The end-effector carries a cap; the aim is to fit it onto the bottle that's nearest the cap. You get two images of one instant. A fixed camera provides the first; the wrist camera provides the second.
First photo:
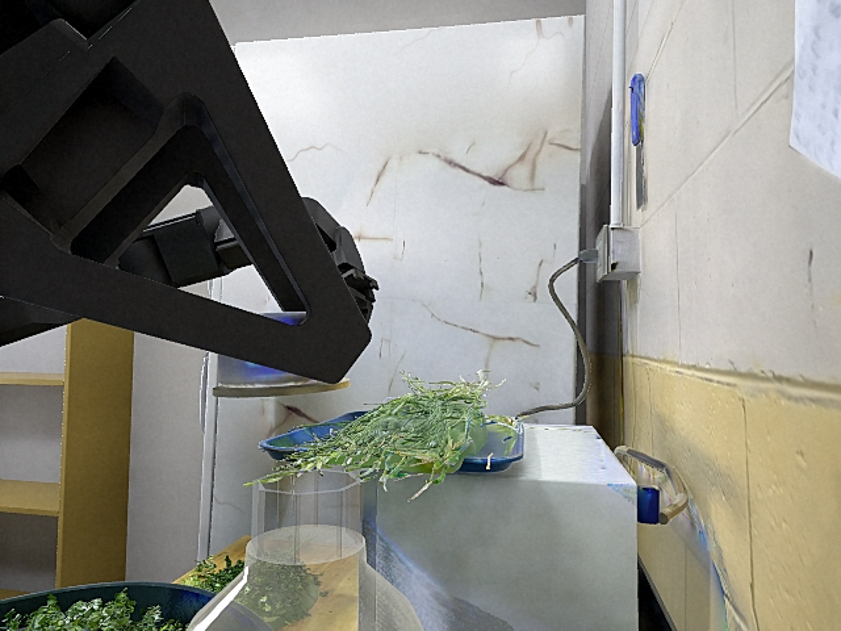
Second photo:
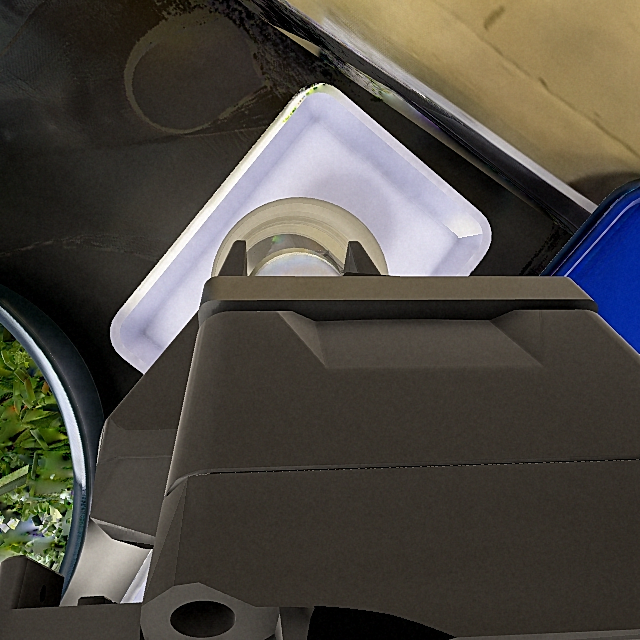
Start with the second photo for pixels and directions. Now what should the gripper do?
Swing the cap's rear end 4° toward the top of the picture, pivoting on its leading end. Shift the cap 8 mm right and 5 mm toward the top of the picture. Then guide it straight on.

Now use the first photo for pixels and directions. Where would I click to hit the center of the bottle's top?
(308, 480)

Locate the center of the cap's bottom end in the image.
(283, 389)

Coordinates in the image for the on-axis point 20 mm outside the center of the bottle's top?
(310, 394)

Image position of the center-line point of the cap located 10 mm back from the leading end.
(281, 348)

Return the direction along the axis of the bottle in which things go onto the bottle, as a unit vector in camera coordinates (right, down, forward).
[-0.01, 1.00, -0.05]

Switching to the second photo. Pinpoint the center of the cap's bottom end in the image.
(295, 300)

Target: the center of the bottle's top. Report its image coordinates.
(316, 284)

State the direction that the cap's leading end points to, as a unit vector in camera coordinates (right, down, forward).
[-0.09, -0.12, 0.99]

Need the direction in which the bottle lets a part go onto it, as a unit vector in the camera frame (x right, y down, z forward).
[-0.09, -0.05, 0.99]

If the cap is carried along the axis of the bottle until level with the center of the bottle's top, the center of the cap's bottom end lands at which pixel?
(292, 299)

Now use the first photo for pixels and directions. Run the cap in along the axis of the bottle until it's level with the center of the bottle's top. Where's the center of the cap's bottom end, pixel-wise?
(281, 474)

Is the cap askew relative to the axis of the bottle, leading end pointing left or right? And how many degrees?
4° right

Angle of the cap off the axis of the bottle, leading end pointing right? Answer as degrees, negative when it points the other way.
+4
